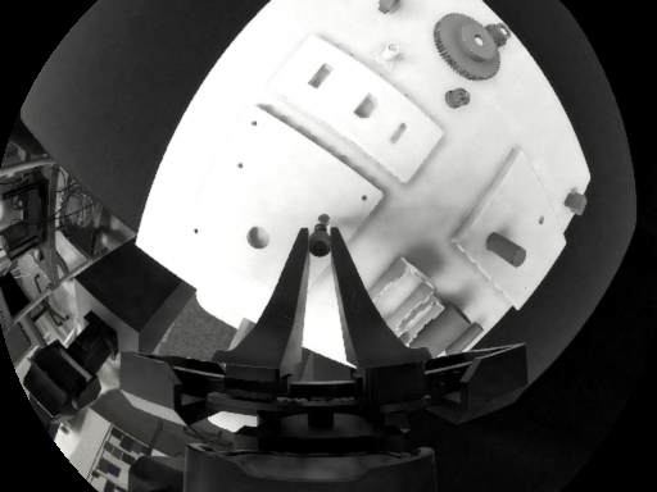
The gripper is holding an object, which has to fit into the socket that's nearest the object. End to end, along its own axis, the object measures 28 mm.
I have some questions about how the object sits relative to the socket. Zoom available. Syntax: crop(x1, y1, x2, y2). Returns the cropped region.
crop(260, 160, 390, 290)
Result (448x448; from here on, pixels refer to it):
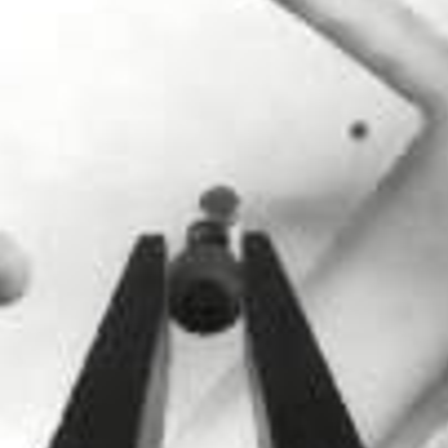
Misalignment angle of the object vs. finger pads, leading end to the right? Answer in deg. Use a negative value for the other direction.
0
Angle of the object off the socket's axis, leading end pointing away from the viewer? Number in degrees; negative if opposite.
-2
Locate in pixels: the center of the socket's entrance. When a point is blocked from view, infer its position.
(220, 208)
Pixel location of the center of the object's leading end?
(207, 237)
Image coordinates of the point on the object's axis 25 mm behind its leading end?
(205, 291)
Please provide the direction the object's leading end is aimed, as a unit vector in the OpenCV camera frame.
[-0.02, -0.41, 0.91]
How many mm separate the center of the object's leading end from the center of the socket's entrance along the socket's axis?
Hard to tell from this far: about 7 to 24 mm. A closer look would help.
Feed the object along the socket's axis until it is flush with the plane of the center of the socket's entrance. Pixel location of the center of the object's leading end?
(206, 218)
